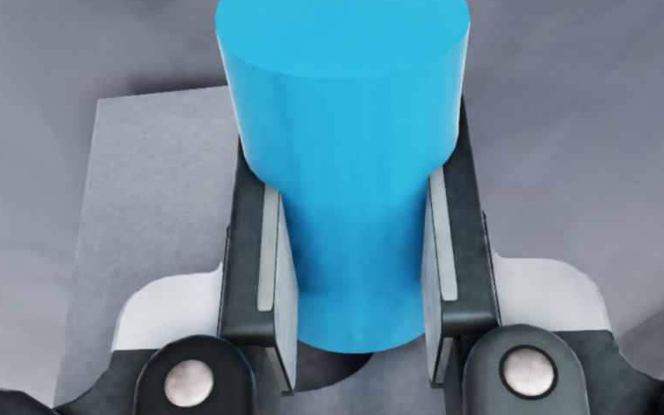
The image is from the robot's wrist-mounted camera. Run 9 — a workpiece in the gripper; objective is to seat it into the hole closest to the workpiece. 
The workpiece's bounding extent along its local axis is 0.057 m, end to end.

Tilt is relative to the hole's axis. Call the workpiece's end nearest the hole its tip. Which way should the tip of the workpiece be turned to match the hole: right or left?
Right
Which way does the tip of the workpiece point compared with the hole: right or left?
Left
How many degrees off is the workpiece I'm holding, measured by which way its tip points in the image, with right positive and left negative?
-2°
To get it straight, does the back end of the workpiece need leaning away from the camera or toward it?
Toward the camera
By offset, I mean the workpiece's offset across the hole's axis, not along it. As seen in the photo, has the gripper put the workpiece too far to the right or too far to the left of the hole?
It has put it too far to the right.
